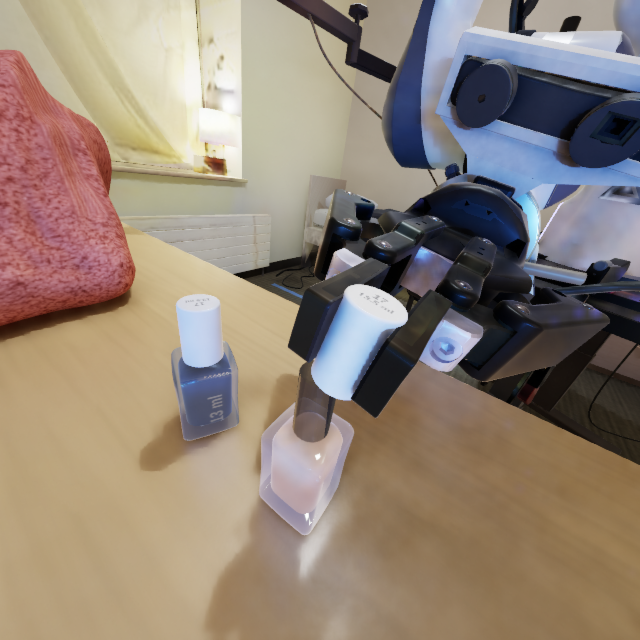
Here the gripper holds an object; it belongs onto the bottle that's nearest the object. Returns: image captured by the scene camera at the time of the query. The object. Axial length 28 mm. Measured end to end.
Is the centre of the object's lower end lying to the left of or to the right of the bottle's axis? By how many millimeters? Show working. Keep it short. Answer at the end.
Leading end at (338, 376), bottle at (320, 372)
Gap along the axis ≈ 2.0 mm
Pushed straight on, it lands at (337, 381)
Its miss has a component of 18.3 px to the right
Scale that way ≈ 3.25 px/mm
Offset = 18.3 / 3.25 = 5.6 mm
=> 5.6 mm right
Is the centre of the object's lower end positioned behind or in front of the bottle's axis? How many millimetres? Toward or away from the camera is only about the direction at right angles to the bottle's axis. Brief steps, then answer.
Leading end at (338, 376), bottle at (320, 372)
Gap along the axis ≈ 2.0 mm
Pushed straight on, it lands at (337, 381)
Its miss has a component of 5.2 px toward the viewer
Scale that way ≈ 2.15 px/mm
Offset = 5.2 / 2.15 = 2.4 mm
=> 2.4 mm in front
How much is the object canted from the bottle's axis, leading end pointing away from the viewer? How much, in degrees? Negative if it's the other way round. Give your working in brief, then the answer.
Leading end at (338, 376)
20 mm back along its center line: (365, 325)
If it were straight, that would be at (351, 318)
The difference has a component of 2.3 px toward the viewer
At about 1.78 px/mm, that's 2.3 / 1.78 = 1.3 mm
Its top leans asin(1.3 / 20) = 4° that way, so its leading end points away from the viewer
=> 4
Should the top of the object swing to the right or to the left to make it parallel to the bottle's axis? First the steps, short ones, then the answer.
Leading end at (338, 376)
20 mm back along its center line: (365, 325)
If it were straight, that would be at (351, 318)
The difference has a component of 14.7 px to the right
At about 3.86 px/mm, that's 14.7 / 3.86 = 3.8 mm
Its top leans asin(3.8 / 20) = 11° that way, so its leading end points to the left
=> Left
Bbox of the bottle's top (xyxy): [299, 359, 340, 387]
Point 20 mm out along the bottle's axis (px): (330, 317)
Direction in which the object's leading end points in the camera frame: [-0.31, 0.78, 0.54]
